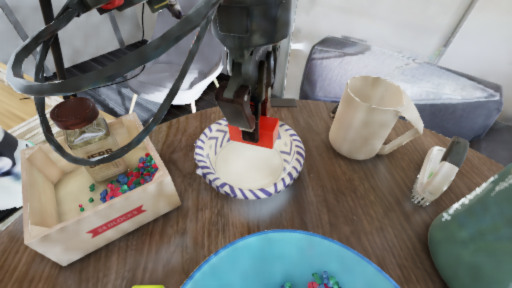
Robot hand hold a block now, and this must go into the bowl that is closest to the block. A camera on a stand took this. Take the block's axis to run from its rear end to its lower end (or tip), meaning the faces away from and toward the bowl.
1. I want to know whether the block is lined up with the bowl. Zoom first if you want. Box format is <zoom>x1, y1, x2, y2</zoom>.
<zoom>140, 80, 330, 270</zoom>
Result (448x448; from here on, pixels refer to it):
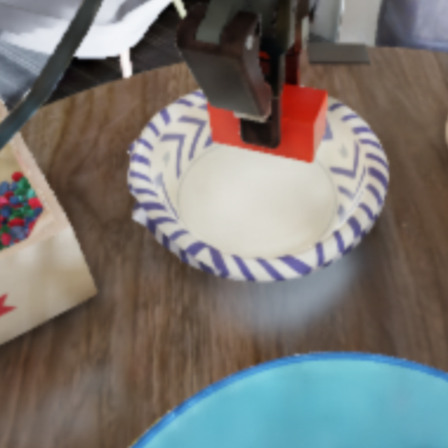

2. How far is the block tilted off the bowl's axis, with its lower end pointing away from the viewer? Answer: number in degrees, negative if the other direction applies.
-2.3

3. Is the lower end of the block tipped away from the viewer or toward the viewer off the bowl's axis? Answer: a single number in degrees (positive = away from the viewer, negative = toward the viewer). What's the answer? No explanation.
-2.3

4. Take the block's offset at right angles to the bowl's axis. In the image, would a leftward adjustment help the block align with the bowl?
Yes

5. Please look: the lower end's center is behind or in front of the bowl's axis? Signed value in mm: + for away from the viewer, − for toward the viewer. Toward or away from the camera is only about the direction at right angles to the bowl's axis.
9.6

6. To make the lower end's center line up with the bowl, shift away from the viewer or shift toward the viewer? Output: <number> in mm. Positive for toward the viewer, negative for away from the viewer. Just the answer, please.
9.6

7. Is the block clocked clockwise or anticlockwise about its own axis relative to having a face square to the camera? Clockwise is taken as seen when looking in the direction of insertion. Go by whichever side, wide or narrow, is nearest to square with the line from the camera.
Clockwise
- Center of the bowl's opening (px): (261, 160)
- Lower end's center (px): (269, 136)
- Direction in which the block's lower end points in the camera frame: [0.02, 0.72, 0.70]
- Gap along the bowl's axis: 10.3 mm
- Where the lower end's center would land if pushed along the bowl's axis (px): (268, 148)
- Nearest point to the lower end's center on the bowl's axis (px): (261, 148)
